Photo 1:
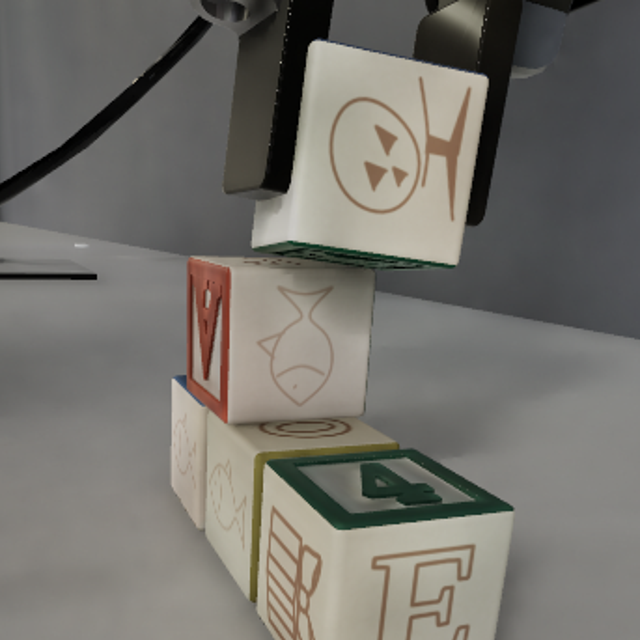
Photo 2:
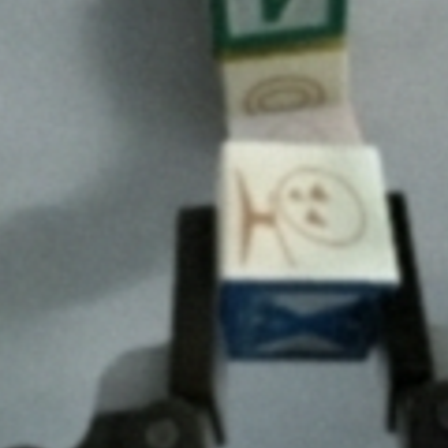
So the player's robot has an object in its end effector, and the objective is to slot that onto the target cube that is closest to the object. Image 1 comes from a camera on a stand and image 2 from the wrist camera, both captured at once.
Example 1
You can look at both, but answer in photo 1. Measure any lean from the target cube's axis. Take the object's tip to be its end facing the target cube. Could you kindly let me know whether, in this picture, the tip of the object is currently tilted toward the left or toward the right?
The tip is tilted toward the left.

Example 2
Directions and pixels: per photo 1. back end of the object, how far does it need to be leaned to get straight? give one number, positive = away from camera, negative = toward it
-7°

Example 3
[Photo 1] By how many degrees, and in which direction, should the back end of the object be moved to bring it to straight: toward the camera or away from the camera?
7°, toward the camera

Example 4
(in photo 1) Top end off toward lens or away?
away

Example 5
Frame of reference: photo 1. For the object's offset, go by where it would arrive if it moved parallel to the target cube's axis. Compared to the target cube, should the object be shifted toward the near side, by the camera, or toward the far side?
Toward the near side, 2.0 mm.

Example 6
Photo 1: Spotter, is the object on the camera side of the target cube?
No

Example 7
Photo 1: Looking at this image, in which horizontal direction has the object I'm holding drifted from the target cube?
To the right.
